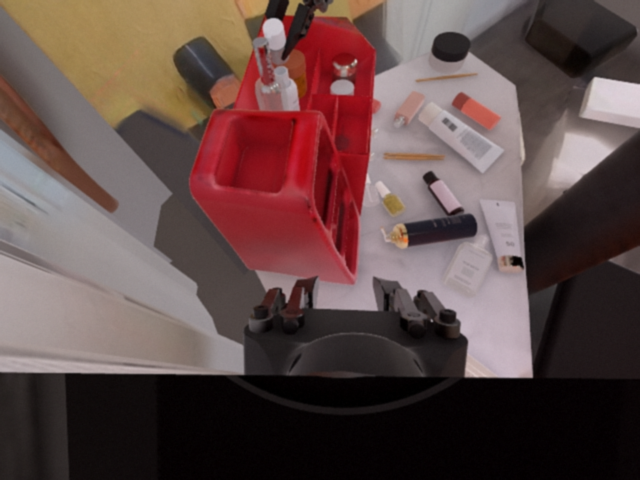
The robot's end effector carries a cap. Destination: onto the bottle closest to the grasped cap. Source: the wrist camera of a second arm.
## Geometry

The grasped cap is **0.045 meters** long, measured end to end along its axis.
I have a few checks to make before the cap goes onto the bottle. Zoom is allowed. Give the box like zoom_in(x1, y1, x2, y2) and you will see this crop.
zoom_in(240, 0, 340, 100)
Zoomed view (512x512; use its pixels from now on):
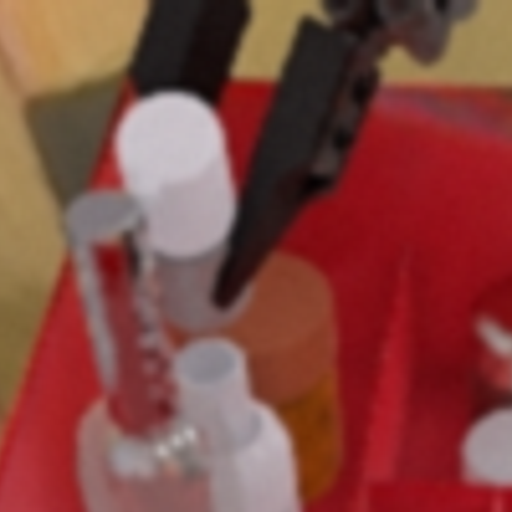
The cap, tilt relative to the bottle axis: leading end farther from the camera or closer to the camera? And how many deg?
16 degrees farther
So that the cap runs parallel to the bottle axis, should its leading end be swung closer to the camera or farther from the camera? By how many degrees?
16 degrees closer
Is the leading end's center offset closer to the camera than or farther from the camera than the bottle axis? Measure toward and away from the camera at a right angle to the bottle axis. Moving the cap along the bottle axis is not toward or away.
closer
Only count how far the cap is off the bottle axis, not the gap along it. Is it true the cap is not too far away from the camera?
Yes
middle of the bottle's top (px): [206, 363]
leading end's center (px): [203, 290]
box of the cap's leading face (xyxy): [153, 246, 252, 335]
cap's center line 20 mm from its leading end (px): [188, 226]
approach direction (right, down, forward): [0.05, 0.44, 0.90]
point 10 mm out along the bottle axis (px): [200, 326]
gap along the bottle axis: 21.2 mm
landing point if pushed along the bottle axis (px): [216, 370]
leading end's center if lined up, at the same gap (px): [192, 283]
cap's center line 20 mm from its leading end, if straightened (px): [189, 207]
